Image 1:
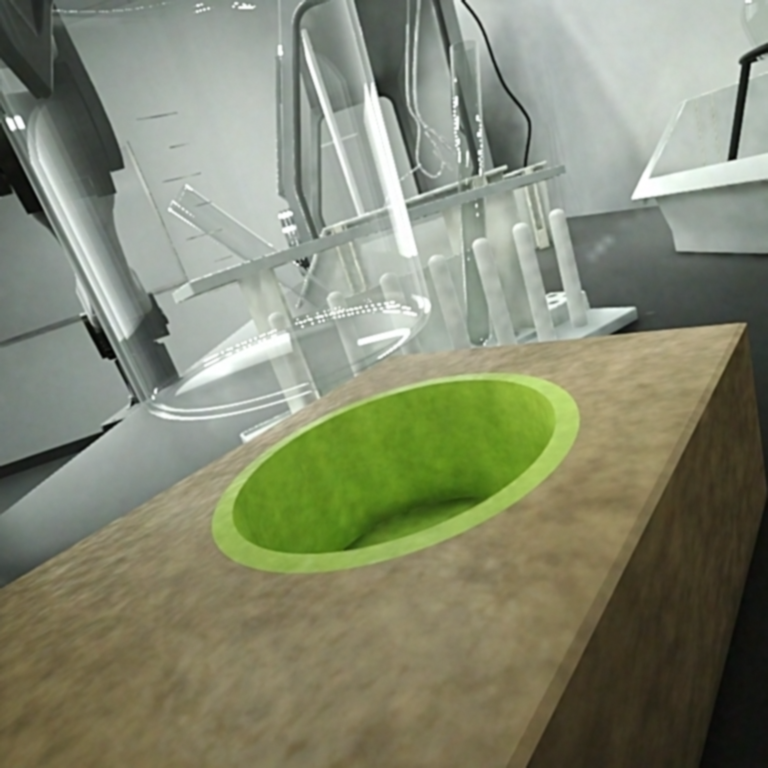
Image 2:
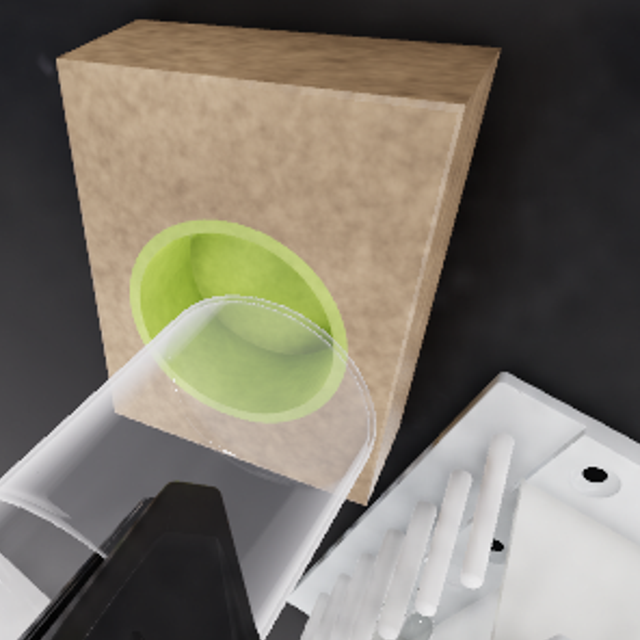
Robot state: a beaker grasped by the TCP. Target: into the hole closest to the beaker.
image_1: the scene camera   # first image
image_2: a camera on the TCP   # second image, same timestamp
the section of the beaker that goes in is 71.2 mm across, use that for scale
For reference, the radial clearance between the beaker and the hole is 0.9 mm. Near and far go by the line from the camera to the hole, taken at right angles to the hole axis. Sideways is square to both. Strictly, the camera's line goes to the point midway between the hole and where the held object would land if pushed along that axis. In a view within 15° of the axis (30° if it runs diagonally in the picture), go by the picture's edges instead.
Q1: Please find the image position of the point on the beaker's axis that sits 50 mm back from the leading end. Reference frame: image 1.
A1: [214, 139]
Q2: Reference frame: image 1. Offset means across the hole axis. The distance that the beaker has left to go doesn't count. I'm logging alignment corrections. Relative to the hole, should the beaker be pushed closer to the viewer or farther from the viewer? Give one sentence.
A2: It should be pushed closer to the viewer.
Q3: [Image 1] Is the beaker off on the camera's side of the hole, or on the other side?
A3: the other side
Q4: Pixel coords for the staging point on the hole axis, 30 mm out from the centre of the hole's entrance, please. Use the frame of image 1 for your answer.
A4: [344, 320]
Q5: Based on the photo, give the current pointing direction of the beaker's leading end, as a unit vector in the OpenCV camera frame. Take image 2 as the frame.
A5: [0.55, -0.58, 0.60]
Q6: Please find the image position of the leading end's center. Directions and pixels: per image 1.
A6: [293, 355]
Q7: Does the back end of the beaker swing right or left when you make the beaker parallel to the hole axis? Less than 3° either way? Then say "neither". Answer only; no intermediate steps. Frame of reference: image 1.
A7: neither
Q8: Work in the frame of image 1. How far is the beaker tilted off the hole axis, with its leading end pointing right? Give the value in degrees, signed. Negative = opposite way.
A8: -1
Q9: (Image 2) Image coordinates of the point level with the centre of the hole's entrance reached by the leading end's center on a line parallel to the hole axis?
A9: [293, 350]
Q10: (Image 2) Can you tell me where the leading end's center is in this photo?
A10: [265, 394]
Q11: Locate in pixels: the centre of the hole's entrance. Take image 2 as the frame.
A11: [230, 331]
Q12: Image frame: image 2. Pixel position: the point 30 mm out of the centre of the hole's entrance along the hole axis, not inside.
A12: [189, 383]
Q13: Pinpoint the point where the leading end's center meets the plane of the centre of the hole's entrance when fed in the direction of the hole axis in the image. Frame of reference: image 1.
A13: [326, 439]
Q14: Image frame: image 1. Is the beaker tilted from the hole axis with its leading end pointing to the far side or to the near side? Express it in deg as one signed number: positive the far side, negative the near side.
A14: 4
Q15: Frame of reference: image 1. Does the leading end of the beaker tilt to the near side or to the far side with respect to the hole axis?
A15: far side
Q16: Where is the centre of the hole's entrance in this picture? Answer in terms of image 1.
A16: [388, 445]
